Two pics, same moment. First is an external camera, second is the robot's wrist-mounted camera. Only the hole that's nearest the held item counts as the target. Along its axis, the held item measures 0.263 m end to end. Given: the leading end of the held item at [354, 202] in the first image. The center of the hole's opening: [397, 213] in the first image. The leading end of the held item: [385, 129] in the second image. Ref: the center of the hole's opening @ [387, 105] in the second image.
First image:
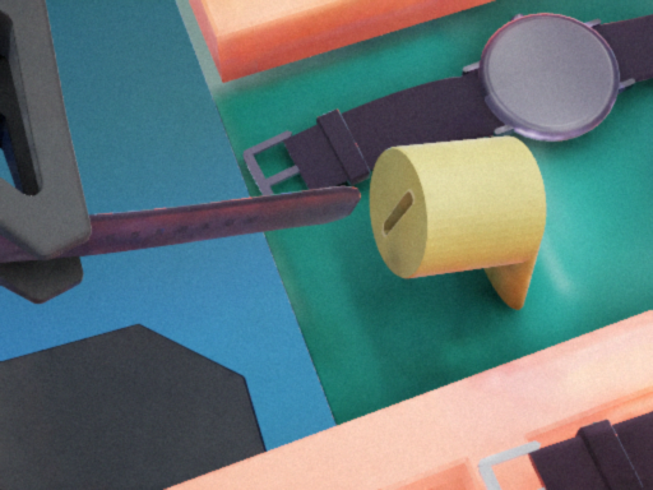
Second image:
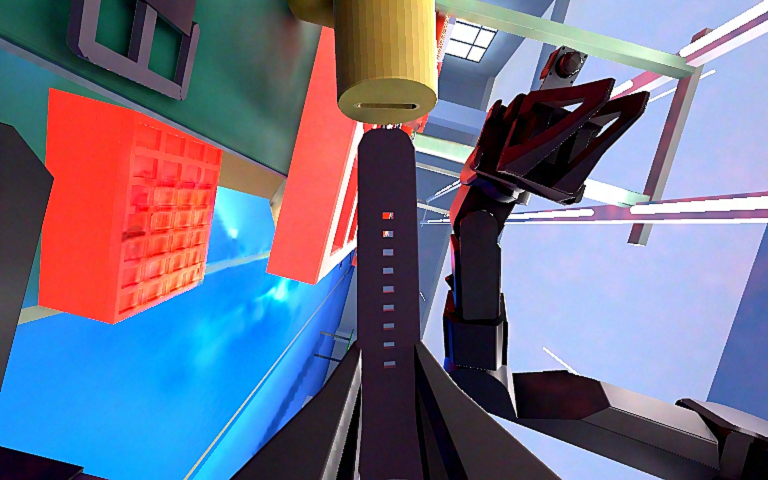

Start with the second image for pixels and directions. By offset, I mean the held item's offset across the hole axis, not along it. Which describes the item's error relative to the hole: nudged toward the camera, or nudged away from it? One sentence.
It's nudged toward the camera.
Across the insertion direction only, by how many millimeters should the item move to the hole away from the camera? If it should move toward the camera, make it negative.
+5.6 mm
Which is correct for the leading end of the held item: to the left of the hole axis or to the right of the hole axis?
left
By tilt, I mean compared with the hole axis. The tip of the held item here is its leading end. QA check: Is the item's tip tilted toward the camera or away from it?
The tip is tilted 1.6° away from the camera.
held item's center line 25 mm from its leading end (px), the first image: [269, 210]
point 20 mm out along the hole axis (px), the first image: [331, 220]
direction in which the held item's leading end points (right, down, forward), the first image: [0.93, -0.09, 0.37]
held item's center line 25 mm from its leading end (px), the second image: [388, 200]
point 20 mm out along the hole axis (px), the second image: [389, 160]
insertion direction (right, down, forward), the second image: [-0.04, -1.00, -0.02]
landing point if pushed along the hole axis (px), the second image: [384, 98]
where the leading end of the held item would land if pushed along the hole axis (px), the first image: [389, 198]
